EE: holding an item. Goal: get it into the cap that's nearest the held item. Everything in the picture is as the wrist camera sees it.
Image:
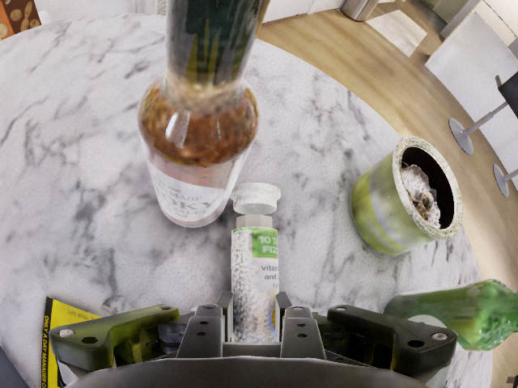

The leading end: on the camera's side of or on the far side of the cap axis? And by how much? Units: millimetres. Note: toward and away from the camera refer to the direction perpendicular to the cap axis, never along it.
Hard to tell from this view: probably between 6.0 mm to the camera's side and 4.0 mm to the far side. I'd look again from closer, or from another side.
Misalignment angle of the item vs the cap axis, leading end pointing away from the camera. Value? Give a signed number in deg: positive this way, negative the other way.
-1
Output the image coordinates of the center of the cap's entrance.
(255, 209)
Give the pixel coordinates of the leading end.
(254, 218)
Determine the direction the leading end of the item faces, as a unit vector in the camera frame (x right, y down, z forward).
[-0.01, -0.94, 0.33]
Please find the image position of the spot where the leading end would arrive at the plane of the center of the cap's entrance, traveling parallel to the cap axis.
(254, 208)
